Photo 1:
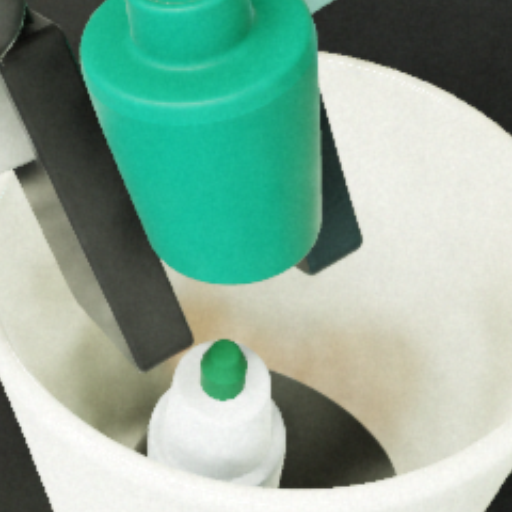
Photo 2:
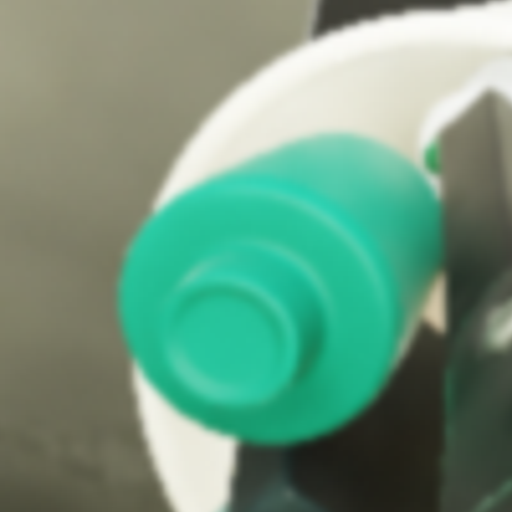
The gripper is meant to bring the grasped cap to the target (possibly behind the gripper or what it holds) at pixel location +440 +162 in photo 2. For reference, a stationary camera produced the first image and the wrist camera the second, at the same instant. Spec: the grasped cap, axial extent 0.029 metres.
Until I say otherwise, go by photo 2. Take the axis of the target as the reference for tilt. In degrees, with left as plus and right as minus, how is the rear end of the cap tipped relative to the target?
-7°
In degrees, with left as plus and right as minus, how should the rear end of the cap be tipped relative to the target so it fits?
+7°
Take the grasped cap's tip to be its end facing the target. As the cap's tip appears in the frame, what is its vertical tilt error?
Tip tilted down
